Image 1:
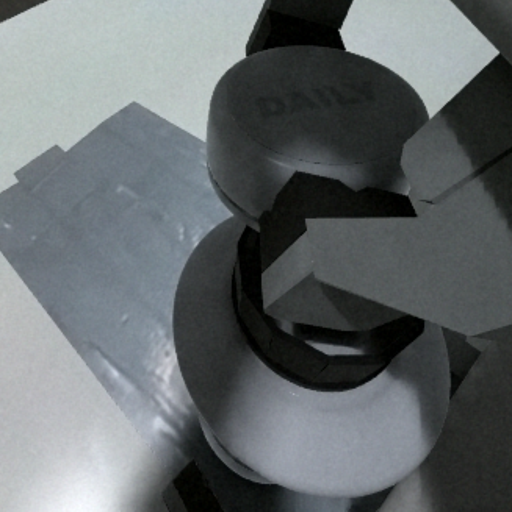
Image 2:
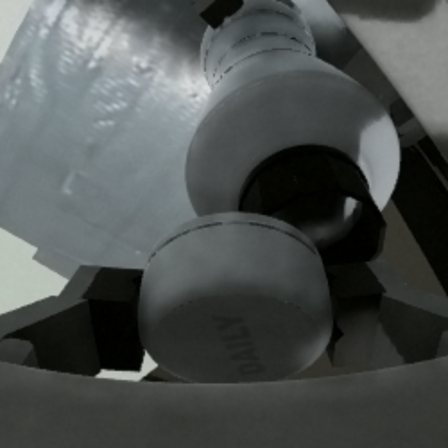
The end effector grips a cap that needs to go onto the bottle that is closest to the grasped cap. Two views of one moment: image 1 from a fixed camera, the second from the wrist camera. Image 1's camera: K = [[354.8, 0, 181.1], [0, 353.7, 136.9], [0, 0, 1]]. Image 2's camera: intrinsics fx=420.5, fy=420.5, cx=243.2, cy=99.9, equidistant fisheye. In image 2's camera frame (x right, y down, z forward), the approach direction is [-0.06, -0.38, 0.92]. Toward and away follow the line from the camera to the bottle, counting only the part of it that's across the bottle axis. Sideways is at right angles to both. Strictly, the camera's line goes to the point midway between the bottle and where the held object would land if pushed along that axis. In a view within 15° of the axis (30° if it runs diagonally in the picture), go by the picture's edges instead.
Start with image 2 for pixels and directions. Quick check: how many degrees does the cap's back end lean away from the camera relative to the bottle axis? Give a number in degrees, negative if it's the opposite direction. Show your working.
If it were straight, the cap would be seen about 47° from end-on
It's seen about 46° from end-on
Its back end leans 47 - 46 = 1° towards the camera, so its leading end points away from the camera
=> -1
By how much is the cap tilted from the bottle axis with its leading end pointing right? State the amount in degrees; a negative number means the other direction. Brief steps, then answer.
Leading end at (234, 280)
10 mm back along its center line: (235, 314)
If it were straight, that would be at (235, 314)
The difference has a component of 0.7 px left
At about 4.8 px/mm, that's 0.7 / 4.8 = 0.1 mm
Its back end leans asin(0.1 / 10) = 1° that way, so its leading end points right
=> 1
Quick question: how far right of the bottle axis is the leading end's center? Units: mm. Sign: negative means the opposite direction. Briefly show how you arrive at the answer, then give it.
Leading end at (234, 280), bottle at (317, 247)
Gap along the axis ≈ 5.9 mm
Pushed straight on, it lands at (233, 262)
Its miss has a component of 86.2 px left
Scale that way ≈ 4.26 px/mm
Offset = 86.2 / 4.26 = 20.2 mm
=> -20.2
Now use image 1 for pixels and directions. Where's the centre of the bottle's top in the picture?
(327, 262)
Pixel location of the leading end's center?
(298, 162)
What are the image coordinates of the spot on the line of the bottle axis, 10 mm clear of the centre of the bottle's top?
(340, 237)
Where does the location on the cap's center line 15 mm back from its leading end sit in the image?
(311, 111)
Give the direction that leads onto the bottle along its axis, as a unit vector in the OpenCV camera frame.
[0.08, 0.68, 0.73]
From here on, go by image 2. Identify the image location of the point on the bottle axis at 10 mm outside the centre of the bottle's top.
(326, 277)
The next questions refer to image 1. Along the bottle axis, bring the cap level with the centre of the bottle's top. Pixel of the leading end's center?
(294, 178)
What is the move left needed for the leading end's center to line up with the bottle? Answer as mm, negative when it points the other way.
-11.5
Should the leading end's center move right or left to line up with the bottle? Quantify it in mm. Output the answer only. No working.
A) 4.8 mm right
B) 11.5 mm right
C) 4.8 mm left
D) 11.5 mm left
B
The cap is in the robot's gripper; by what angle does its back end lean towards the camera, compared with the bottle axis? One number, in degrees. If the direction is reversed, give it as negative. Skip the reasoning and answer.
-1
